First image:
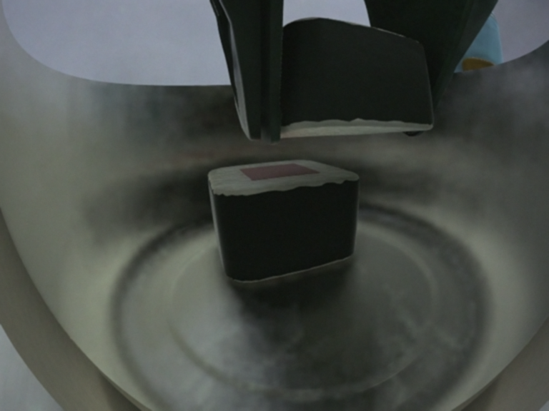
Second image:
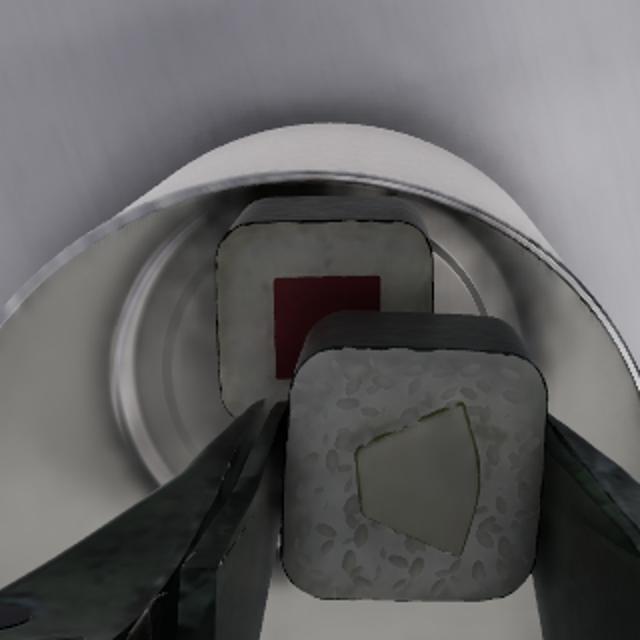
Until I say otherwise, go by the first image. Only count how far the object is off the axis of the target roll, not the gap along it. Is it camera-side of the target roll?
Yes.

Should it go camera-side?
No.

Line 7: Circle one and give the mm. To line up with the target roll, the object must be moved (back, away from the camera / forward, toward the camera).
Back, away from the camera, 5.7 mm

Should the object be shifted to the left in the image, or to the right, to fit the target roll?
It should be shifted to the left.

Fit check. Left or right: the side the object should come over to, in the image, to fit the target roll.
Left

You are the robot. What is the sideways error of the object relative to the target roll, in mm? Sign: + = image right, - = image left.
+20.7 mm

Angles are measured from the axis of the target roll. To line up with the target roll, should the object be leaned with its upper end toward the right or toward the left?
Its upper end should be leaned toward the right.

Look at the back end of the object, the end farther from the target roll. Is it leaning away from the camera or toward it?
Away

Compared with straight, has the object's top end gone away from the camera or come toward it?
Away

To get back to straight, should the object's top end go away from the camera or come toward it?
Toward
